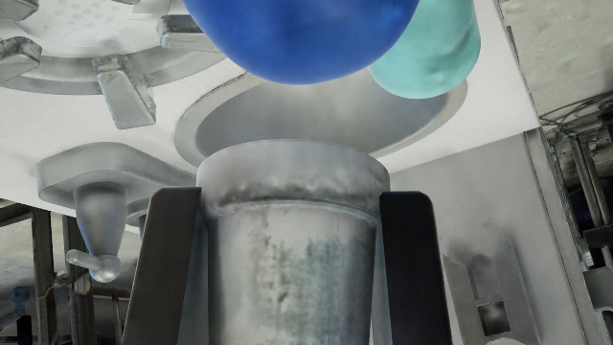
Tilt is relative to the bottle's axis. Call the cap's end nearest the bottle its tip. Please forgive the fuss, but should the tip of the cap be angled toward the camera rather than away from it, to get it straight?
Yes
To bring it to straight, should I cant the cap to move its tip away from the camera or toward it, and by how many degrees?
Tip toward the camera, 4°
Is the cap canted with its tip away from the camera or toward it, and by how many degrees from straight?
Tip away from the camera, 4°
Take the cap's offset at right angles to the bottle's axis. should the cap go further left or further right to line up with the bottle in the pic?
further right
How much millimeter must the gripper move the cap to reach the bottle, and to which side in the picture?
7.0 mm to the right
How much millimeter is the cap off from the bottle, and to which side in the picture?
7.0 mm to the left
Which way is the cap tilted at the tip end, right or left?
Right
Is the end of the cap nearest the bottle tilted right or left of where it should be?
right
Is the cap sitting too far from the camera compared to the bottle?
No
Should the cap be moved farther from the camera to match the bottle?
Yes
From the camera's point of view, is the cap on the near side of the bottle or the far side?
The near side.
